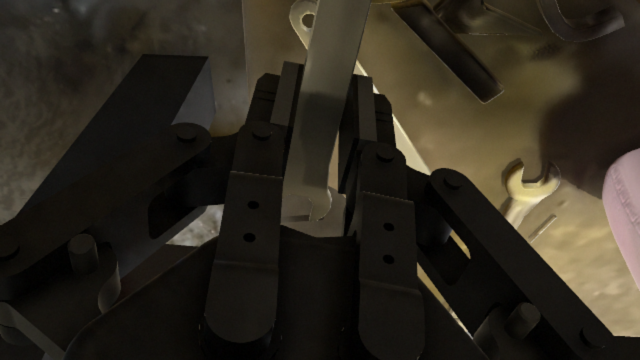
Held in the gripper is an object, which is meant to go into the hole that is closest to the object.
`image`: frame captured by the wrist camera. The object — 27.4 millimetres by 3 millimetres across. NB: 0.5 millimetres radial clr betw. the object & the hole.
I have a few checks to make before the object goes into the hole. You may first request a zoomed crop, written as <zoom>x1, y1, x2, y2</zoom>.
<zoom>130, 0, 400, 270</zoom>
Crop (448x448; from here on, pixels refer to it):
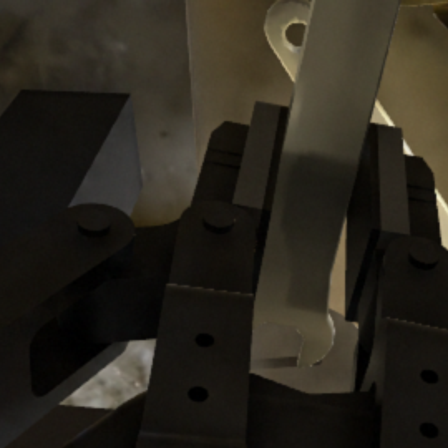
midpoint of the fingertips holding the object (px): [318, 172]
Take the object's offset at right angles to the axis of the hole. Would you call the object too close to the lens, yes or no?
Yes
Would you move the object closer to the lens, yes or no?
No
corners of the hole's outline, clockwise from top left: [217, 361], [322, 354], [321, 364], [215, 372]
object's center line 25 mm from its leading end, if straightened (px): [254, 283]
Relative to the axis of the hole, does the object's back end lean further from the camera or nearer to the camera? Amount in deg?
11 degrees nearer
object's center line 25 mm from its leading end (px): [287, 293]
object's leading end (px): [272, 360]
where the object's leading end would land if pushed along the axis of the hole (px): [275, 375]
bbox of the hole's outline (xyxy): [215, 354, 322, 372]
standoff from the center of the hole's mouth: 5.6 mm
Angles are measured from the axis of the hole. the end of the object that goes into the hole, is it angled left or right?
left
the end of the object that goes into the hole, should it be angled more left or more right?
right
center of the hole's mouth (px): [268, 363]
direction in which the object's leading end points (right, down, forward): [-0.18, 0.68, 0.71]
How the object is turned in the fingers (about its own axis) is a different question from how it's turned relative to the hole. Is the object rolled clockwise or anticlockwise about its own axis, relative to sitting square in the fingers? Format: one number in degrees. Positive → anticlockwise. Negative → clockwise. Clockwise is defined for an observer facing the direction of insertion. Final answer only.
-1
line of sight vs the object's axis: 40 degrees
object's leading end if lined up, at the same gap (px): [265, 347]
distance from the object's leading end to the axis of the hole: 5.4 mm
